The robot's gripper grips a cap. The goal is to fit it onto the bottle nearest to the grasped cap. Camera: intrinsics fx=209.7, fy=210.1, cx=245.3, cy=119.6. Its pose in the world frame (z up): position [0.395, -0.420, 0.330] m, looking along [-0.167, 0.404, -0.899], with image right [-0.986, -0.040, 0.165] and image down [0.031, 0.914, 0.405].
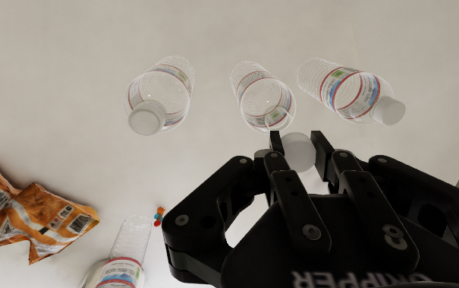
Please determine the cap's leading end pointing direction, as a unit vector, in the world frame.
[-0.20, 0.08, -0.98]

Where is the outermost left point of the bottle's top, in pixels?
(262, 119)

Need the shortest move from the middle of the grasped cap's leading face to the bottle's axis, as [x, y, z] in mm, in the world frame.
[-2.1, -2.0, 0.0]

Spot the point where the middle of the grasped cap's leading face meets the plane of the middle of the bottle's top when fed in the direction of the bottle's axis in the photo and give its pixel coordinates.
(274, 120)

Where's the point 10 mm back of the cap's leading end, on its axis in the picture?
(296, 154)

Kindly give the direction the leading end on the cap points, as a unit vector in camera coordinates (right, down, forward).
[0.04, -0.33, 0.94]

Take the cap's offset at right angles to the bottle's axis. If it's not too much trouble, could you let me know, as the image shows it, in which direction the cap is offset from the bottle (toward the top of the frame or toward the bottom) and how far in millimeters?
Toward the bottom of the frame, 1.9 mm

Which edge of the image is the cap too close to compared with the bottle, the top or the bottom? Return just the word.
bottom

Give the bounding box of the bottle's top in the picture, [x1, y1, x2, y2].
[262, 105, 290, 131]

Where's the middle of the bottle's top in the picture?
(276, 118)

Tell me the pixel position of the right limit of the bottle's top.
(290, 117)

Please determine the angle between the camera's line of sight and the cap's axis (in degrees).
29

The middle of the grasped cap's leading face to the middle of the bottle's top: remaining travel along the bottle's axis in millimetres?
53.9 mm

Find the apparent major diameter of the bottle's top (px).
29

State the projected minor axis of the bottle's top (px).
25

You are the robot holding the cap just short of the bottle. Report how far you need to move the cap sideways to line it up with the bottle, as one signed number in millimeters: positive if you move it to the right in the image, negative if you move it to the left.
+2.2 mm

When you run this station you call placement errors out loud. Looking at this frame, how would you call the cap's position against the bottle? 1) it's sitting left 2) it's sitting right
1

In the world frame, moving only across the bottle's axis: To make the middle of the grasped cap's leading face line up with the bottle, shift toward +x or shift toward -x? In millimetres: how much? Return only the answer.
2.1 mm -x

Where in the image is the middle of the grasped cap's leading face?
(294, 148)
